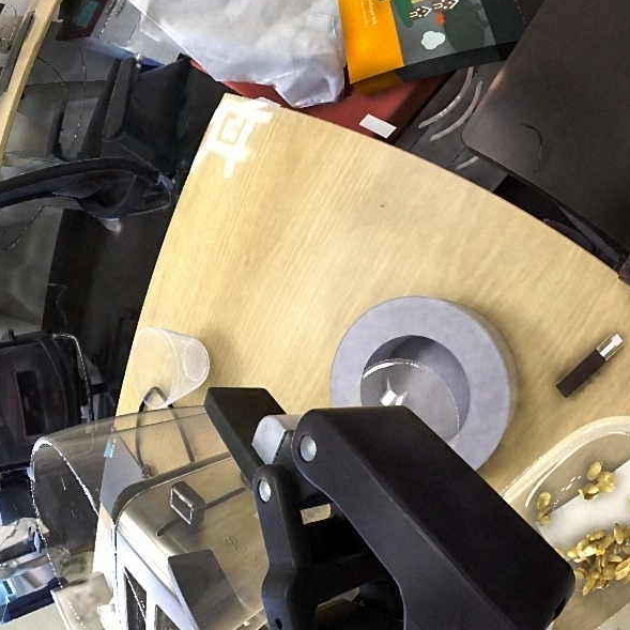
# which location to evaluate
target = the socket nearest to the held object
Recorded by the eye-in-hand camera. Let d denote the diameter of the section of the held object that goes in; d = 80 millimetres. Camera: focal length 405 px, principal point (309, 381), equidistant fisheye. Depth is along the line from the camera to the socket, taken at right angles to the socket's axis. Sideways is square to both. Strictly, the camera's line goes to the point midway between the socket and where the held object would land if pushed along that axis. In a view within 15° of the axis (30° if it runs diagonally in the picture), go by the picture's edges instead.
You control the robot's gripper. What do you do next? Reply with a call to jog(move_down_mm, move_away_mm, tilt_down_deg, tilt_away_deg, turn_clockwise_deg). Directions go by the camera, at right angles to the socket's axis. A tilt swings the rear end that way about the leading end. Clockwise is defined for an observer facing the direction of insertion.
jog(-11.4, -6.0, 1, -1, 0)
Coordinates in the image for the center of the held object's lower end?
(399, 421)
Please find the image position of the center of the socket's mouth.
(412, 395)
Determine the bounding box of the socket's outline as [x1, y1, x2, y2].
[360, 335, 469, 452]
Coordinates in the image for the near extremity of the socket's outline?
(462, 367)
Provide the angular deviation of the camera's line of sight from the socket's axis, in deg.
23°
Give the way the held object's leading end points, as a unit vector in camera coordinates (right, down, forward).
[0.59, -0.13, 0.79]
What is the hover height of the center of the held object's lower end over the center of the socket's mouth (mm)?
23.5 mm
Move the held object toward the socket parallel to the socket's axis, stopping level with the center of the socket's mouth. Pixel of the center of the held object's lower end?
(412, 413)
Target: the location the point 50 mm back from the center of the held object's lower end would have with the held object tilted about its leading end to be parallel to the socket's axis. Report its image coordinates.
(363, 441)
